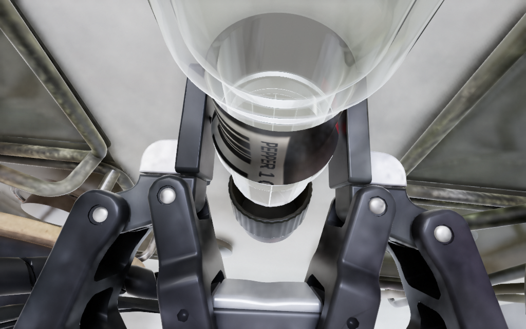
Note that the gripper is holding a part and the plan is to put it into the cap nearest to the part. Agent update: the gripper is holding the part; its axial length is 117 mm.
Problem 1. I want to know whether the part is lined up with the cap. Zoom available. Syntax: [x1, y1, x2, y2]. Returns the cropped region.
[100, 0, 420, 320]
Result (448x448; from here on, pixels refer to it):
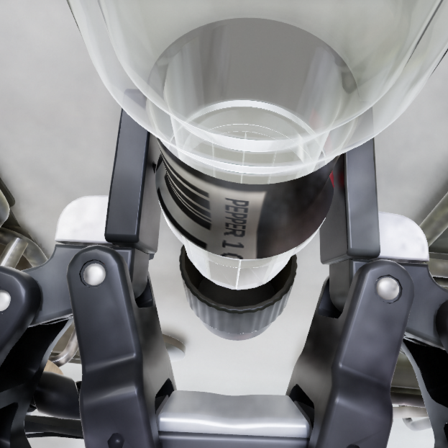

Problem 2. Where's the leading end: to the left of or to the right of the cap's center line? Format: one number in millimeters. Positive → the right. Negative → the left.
-0.1

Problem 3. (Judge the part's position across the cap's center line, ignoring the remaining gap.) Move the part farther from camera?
No

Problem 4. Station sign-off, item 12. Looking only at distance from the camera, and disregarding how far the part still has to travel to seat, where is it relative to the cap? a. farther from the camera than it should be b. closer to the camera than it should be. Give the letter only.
a

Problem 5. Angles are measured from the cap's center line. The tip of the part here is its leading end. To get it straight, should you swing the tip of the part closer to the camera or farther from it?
closer

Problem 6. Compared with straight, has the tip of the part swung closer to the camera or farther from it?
farther

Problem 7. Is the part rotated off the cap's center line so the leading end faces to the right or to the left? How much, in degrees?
left, 1°

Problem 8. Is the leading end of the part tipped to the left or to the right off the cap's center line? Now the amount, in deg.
left, 1°
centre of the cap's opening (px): (238, 256)
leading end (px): (238, 238)
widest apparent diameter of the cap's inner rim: 106 px
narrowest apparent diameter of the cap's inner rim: 91 px
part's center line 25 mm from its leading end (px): (241, 206)
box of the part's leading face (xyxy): [187, 193, 290, 290]
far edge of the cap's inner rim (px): (240, 214)
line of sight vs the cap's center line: 32°
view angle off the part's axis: 22°
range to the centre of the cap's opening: 12.7 cm
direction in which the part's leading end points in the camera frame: [-0.01, 0.39, 0.92]
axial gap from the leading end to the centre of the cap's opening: 7.4 mm
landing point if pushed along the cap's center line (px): (238, 250)
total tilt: 13°
